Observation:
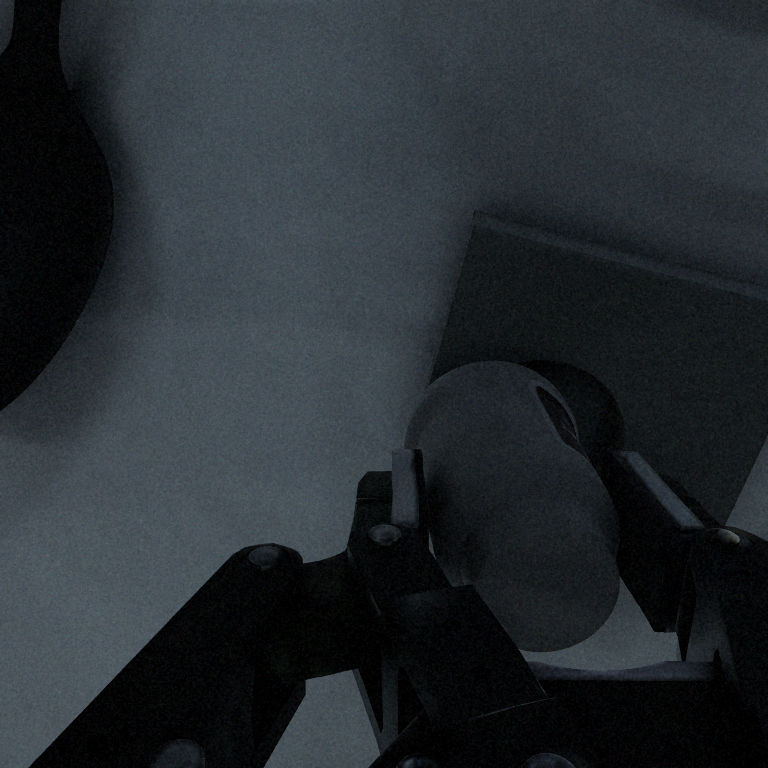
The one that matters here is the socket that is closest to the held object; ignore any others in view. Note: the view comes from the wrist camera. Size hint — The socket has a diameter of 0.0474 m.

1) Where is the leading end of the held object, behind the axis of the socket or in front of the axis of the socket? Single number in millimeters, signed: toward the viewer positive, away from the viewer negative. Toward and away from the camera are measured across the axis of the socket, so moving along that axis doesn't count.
6.6

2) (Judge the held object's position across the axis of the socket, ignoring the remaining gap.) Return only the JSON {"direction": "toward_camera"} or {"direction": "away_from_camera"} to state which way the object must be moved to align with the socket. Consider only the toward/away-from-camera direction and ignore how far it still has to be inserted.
{"direction": "away_from_camera"}

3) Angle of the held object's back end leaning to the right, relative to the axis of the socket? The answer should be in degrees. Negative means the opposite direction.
7

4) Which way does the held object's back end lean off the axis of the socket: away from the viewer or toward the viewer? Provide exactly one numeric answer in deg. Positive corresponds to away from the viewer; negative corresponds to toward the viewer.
-1
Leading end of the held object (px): (487, 441)
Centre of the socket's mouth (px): (538, 439)
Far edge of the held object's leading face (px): (496, 517)
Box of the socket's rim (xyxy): [456, 360, 623, 512]
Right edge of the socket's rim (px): (625, 431)
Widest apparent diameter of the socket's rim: 169 px
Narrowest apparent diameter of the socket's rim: 151 px
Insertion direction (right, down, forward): [0.12, -0.34, 0.93]
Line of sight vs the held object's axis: 23°
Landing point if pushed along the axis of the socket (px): (487, 422)
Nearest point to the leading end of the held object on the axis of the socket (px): (542, 459)
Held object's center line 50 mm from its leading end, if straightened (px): (489, 542)
